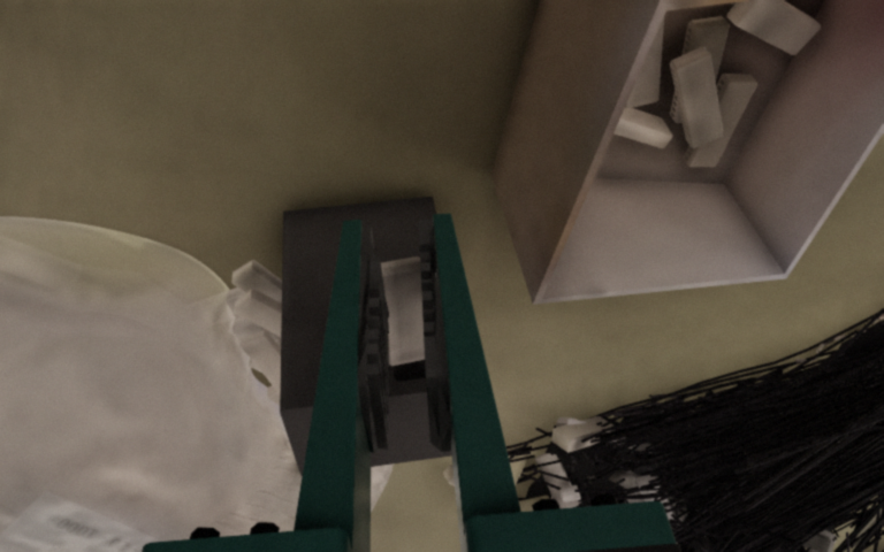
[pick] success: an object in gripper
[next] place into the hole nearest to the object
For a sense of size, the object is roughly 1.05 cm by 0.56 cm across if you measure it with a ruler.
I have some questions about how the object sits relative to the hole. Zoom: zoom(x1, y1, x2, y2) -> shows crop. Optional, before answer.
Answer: zoom(340, 230, 500, 390)
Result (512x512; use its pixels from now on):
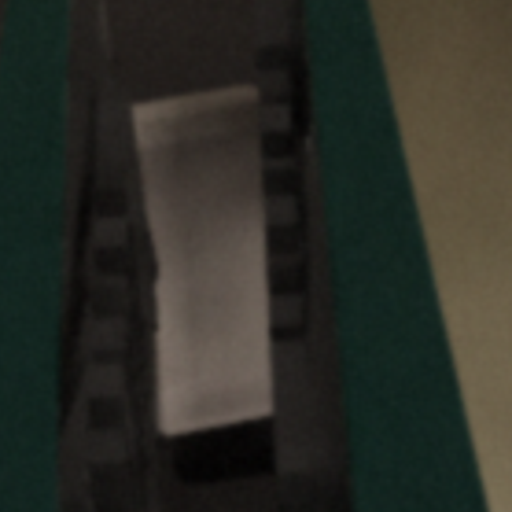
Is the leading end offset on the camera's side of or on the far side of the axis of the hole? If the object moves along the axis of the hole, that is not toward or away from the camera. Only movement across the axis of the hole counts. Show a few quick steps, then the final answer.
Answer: Leading end at [215, 406], hole at [241, 444]
Gap along the axis ≈ 1.3 mm
Pushed straight in, it lands at [216, 415]
Its miss has a component of 30.8 px away from the camera
Scale that way ≈ 9.76 px/mm
Offset = 30.8 / 9.76 = 3.2 mm
Final answer: Far side
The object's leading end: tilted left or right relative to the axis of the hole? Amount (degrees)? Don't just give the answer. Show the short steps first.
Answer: Leading end at [215, 406]
30 mm back along its center line: [198, 134]
If it were straight, that would be at [196, 162]
The difference has a component of 3.4 px right
At about 13.51 px/mm, that's 3.4 / 13.51 = 0.3 mm
Its back end leans asin(0.3 / 30) = 1° that way, so its leading end points left
Final answer: Left, 1 degree
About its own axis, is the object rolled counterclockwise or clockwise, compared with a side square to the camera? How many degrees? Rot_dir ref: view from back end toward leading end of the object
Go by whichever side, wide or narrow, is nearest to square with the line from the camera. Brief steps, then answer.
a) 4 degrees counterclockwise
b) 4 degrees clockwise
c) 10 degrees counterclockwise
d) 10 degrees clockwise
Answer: Across its leading end, its midline runs from [153, 418] to [276, 393]
Square to the camera, that would run from [152, 410] to [278, 401]
So it's rolled about 10° counterclockwise
Final answer: c
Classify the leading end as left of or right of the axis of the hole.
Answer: Left
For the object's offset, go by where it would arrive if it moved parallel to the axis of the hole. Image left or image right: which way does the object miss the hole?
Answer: Image left
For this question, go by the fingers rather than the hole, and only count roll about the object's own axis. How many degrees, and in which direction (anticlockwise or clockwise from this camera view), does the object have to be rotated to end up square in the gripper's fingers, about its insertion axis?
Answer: 11°, clockwise
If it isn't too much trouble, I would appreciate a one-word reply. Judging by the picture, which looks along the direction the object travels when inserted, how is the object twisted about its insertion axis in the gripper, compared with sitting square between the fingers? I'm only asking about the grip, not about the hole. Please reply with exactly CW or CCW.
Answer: CCW
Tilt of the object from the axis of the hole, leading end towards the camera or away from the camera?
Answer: Towards
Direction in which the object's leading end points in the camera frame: [0.01, 0.75, 0.66]
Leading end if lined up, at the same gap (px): [240, 435]
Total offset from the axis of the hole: 3.7 mm
